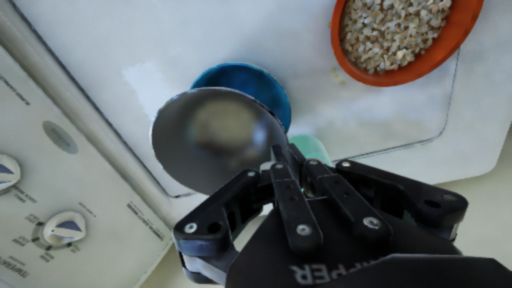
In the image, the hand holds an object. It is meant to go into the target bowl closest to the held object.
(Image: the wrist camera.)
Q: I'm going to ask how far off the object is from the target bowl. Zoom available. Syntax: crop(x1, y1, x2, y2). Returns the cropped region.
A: crop(120, 20, 340, 240)
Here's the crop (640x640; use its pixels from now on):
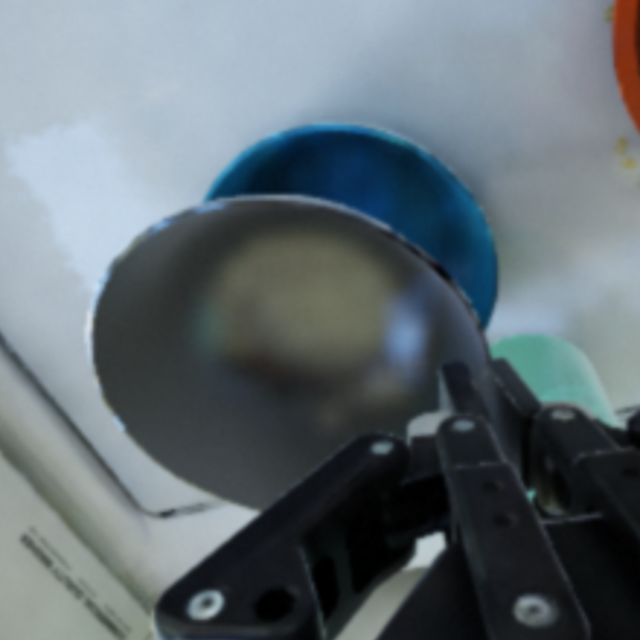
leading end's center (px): (311, 310)
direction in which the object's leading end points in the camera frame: [0.02, -0.55, 0.83]
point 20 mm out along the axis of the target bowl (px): (338, 308)
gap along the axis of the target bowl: 4 mm
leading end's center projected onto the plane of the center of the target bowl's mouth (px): (313, 305)
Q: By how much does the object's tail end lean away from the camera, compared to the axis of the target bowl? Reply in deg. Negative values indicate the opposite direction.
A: 0
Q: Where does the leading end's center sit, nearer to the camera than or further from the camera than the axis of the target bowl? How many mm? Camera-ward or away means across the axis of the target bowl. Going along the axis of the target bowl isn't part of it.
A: further, 13 mm
